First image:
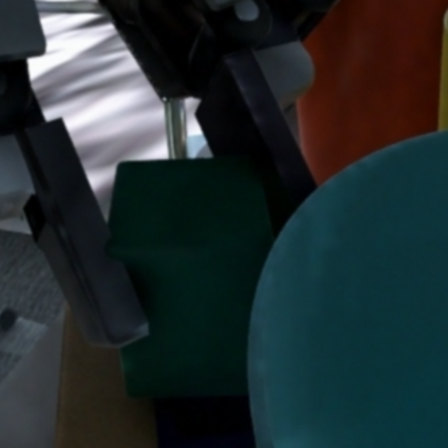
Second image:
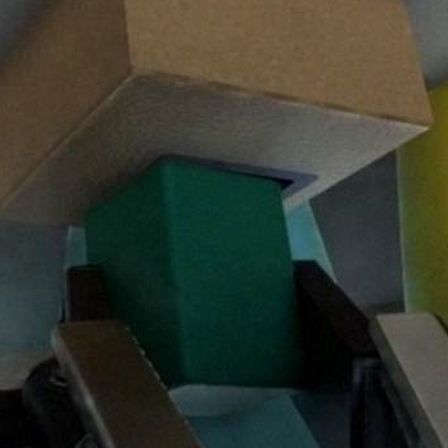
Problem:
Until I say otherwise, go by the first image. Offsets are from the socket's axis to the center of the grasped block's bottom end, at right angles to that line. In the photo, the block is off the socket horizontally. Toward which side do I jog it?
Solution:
The right side

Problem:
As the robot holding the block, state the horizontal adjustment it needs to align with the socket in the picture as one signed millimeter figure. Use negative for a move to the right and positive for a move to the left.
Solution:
-8.2 mm

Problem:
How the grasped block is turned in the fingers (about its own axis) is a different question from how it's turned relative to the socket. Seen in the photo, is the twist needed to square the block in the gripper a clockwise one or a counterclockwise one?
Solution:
It's a counterclockwise twist.

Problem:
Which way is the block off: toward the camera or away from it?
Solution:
Away from the camera, 4.6 mm.

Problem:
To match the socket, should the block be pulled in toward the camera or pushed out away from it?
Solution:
Pulled in

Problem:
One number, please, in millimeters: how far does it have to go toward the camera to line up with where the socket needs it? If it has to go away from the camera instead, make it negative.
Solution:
+4.6 mm

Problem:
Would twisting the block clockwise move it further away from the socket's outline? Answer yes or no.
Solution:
Yes

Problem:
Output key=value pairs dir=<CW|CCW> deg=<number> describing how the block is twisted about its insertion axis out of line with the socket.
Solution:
dir=CW deg=6
